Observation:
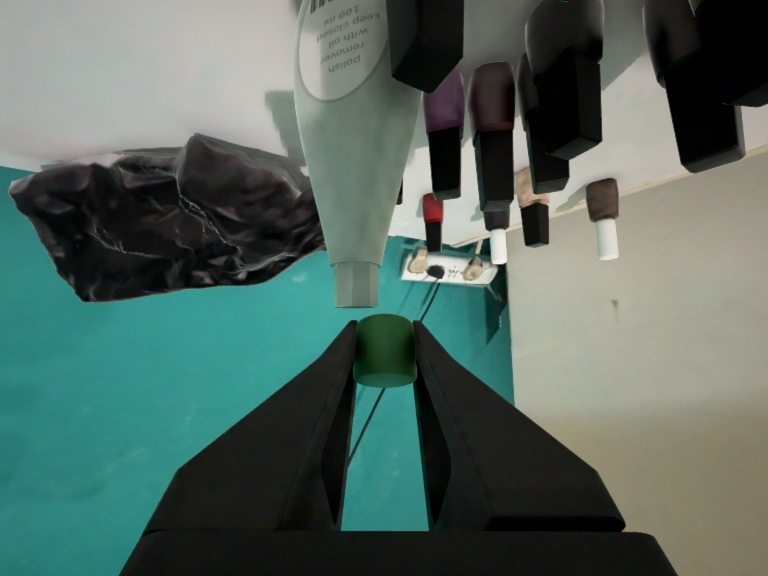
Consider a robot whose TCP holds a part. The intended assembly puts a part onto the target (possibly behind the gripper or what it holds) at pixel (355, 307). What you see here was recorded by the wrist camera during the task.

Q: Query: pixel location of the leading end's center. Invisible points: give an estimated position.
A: [384, 325]

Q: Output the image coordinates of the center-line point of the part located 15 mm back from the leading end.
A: [384, 362]

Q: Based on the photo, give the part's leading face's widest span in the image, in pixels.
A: 57

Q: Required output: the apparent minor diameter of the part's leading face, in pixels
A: 25

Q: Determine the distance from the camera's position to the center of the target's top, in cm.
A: 11.7 cm

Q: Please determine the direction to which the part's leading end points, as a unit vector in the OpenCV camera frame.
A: [0.00, -0.84, 0.54]

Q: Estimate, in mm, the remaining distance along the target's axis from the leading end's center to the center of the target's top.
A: 7.2 mm

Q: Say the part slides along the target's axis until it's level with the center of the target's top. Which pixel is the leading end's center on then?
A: [384, 307]

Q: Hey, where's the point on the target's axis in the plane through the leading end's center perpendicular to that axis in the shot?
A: [355, 325]

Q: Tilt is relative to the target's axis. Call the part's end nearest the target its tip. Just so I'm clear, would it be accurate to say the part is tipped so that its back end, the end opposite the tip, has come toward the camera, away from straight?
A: Yes

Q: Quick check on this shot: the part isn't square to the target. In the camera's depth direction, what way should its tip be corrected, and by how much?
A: Toward the camera, 25.8°

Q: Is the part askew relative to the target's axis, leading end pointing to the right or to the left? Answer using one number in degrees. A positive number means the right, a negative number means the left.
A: 1.6

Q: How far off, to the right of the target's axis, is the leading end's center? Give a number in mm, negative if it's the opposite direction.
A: 11.5

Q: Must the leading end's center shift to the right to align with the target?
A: no

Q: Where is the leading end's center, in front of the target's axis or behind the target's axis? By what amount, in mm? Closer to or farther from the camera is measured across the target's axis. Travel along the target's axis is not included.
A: Unclear from this view: probably between 15.0 mm in front and 9.0 mm behind. A closer look or another angle would help.
